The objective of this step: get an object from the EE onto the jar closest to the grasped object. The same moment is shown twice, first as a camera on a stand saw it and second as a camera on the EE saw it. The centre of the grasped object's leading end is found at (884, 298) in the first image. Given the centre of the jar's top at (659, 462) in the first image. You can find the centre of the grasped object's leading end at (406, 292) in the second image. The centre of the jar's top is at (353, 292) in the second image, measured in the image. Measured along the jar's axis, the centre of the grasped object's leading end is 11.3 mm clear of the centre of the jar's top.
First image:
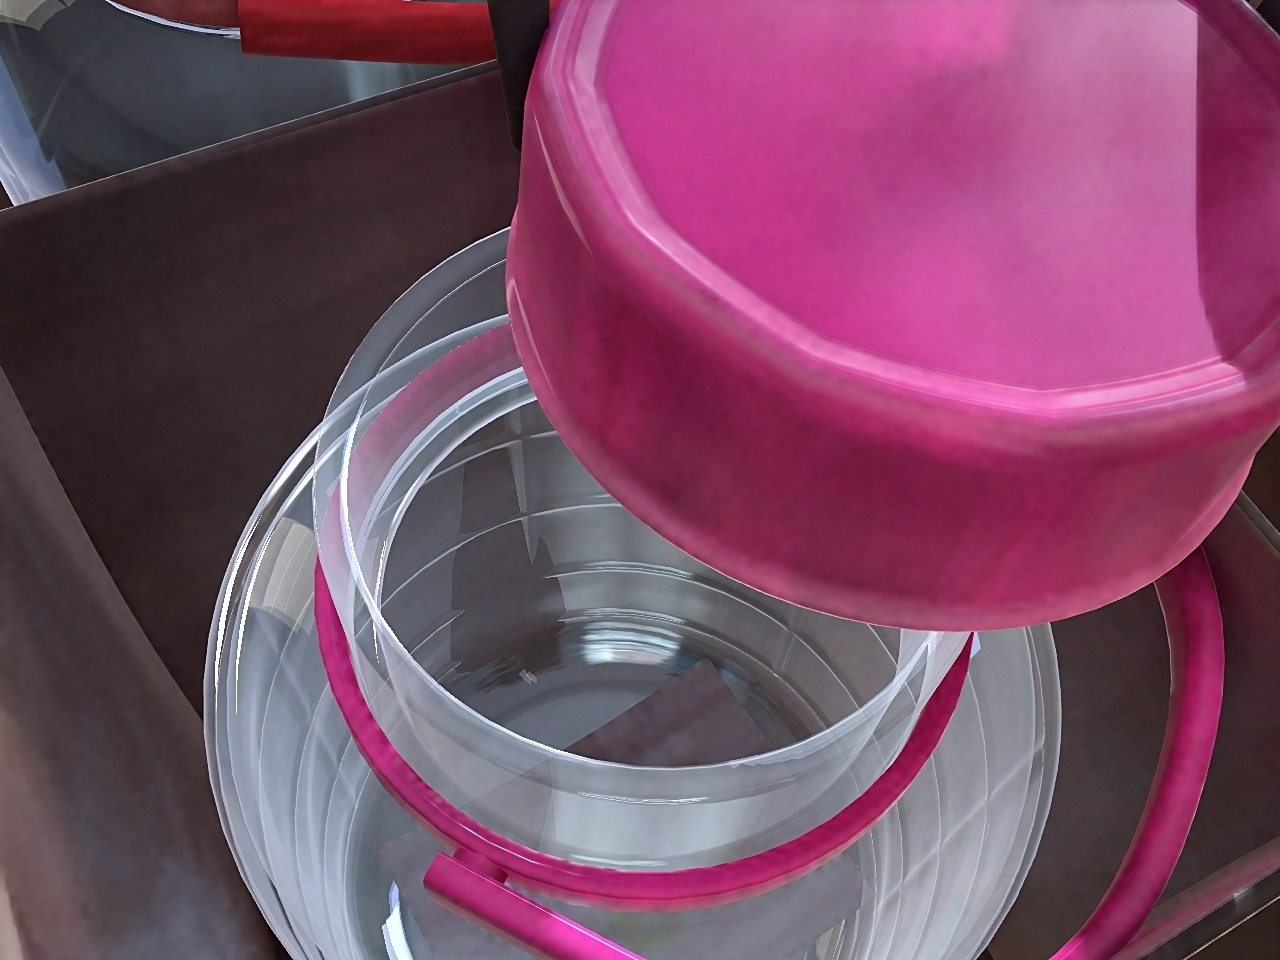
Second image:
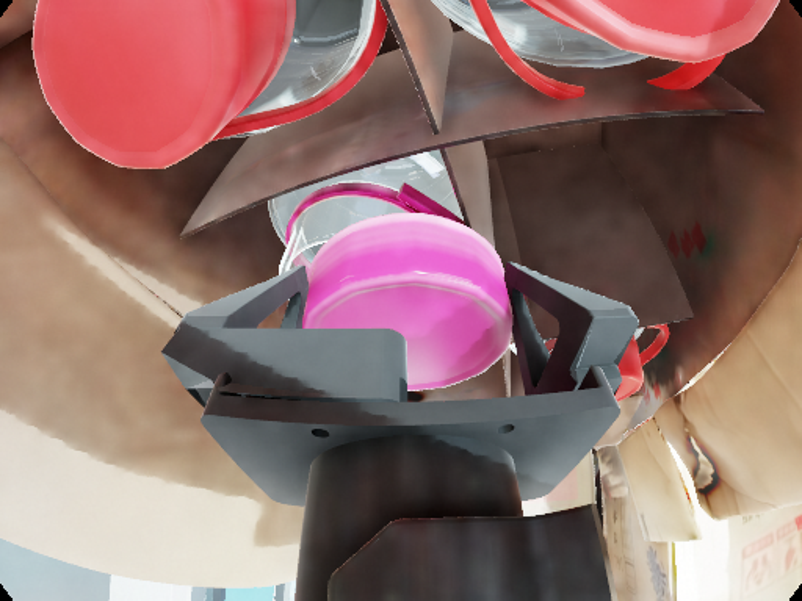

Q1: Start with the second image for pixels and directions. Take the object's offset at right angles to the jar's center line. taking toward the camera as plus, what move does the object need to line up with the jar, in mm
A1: -23.3 mm
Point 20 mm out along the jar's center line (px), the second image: (348, 319)
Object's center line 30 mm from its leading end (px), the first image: (946, 139)
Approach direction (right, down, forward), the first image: [-0.05, 0.49, 0.87]
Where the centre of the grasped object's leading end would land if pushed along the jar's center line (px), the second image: (407, 277)
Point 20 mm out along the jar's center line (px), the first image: (668, 385)
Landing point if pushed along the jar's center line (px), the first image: (869, 343)

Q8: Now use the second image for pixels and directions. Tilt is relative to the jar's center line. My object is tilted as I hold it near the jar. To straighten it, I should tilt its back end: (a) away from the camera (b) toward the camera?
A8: a

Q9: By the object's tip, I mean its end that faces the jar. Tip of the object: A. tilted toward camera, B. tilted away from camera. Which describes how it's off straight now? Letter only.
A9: B

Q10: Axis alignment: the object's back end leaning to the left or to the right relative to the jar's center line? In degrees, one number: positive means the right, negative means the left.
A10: 3.8

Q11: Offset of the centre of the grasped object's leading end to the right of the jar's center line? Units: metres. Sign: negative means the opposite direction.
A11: 0.0311

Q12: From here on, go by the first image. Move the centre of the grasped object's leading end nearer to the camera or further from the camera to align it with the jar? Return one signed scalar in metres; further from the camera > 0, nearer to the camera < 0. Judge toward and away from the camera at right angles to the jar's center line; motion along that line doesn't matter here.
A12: -0.0289

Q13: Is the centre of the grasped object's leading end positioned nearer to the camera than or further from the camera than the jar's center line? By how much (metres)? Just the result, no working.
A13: Further, 0.0289 m
